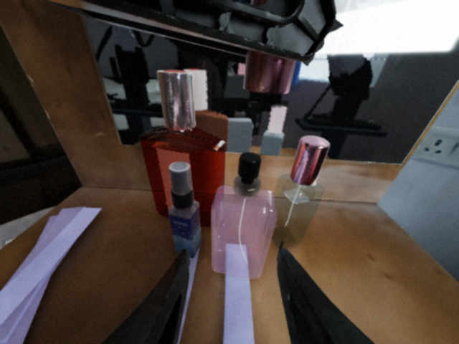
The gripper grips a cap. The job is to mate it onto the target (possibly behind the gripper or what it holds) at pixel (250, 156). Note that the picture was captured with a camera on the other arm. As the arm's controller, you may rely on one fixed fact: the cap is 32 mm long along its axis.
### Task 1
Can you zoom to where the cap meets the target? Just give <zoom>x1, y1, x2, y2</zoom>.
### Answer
<zoom>170, 40, 340, 210</zoom>
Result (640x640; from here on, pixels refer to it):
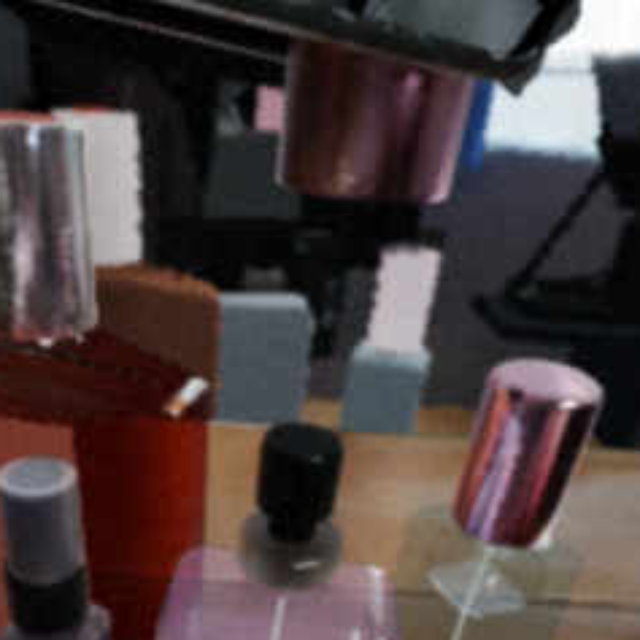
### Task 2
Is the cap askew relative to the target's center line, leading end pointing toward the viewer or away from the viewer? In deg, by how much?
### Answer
1° away
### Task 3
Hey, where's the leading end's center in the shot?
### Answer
(361, 188)
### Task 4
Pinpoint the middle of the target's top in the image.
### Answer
(302, 438)
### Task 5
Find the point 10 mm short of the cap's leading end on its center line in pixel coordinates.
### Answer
(377, 81)
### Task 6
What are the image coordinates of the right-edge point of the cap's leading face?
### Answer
(448, 195)
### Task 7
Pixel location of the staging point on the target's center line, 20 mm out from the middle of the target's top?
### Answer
(323, 288)
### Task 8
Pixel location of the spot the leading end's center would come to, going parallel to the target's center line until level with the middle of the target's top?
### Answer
(322, 436)
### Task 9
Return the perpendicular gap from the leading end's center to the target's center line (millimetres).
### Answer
3.0
